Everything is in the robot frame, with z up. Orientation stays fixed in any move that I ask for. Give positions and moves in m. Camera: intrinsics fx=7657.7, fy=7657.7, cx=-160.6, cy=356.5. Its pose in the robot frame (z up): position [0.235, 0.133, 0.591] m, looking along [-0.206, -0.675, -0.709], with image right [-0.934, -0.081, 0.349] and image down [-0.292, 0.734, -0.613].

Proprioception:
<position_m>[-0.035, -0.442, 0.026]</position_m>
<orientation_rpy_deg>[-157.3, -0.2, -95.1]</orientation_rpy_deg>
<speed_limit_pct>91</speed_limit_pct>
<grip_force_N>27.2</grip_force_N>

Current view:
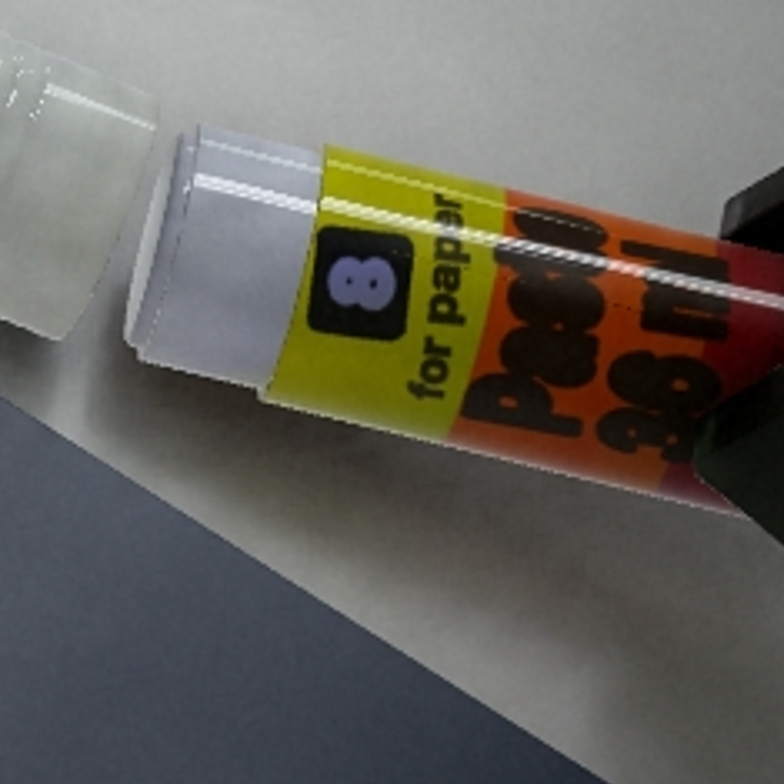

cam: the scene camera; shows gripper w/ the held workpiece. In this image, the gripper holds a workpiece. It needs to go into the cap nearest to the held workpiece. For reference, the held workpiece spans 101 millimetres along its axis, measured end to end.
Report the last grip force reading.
27.2 N

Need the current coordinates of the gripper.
[-0.035, -0.442, 0.026]

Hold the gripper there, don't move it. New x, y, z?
[-0.035, -0.442, 0.026]
